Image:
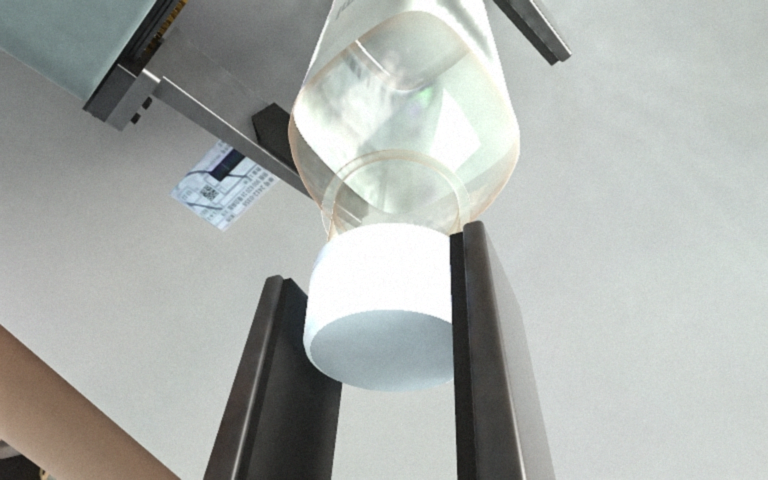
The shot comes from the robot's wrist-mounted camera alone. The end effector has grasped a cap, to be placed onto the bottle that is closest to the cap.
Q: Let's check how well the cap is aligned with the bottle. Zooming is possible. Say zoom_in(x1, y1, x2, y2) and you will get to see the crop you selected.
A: zoom_in(260, 130, 530, 400)
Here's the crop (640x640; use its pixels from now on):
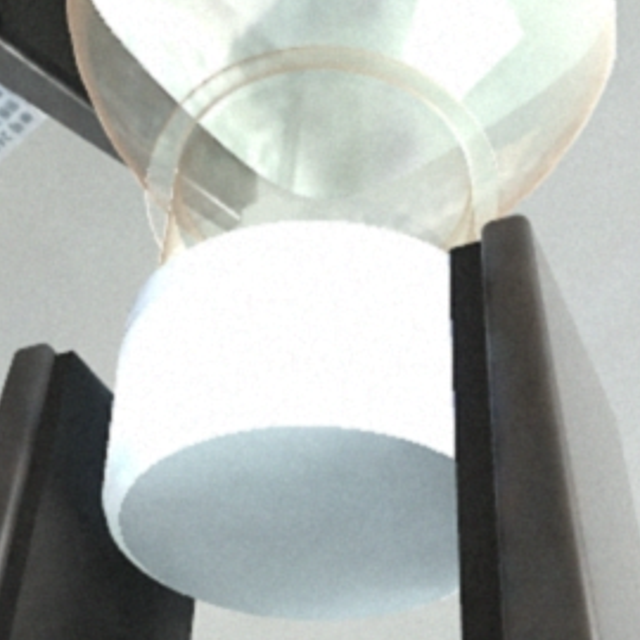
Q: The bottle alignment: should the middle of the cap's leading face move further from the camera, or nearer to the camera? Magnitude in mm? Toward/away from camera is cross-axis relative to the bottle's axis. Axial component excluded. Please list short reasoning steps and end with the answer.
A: Leading end at [315, 347], bottle at [315, 323]
Gap along the axis ≈ 3.5 mm
Pushed straight on, it lands at [317, 324]
Its miss has a component of 0.3 px further from the camera
Scale that way ≈ 7.42 px/mm
Offset = 0.3 / 7.42 = 0.0 mm
Answer: 0.0 mm
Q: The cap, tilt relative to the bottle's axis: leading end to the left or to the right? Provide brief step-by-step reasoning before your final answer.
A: Leading end at [315, 347]
20 mm back along its center line: [311, 528]
If it were straight, that would be at [306, 505]
The difference has a component of 6.8 px to the right
At about 11.39 px/mm, that's 6.8 / 11.39 = 0.6 mm
Its back end leans asin(0.6 / 20) = 2° that way, so its leading end points to the left
Answer: left
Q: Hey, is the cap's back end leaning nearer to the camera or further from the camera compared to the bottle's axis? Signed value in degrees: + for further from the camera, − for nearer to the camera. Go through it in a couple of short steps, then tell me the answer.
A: If it were straight, the cap would be seen about 43° from end-on
It's seen about 53° from end-on
Its back end leans 53 - 43 = 10° further from the camera, so its leading end points nearer to the camera
Answer: 10
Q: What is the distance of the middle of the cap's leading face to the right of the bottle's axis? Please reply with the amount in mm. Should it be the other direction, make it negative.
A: 0.2
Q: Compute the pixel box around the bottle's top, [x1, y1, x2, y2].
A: [150, 192, 480, 437]
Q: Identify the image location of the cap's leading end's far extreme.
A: [308, 451]
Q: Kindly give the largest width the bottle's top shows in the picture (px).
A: 330 px
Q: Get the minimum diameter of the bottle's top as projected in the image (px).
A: 243 px
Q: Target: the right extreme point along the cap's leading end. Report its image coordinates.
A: [506, 354]
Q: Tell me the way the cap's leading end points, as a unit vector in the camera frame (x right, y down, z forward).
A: [0.03, -0.76, 0.65]
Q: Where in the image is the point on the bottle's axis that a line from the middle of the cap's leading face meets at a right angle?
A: [314, 347]
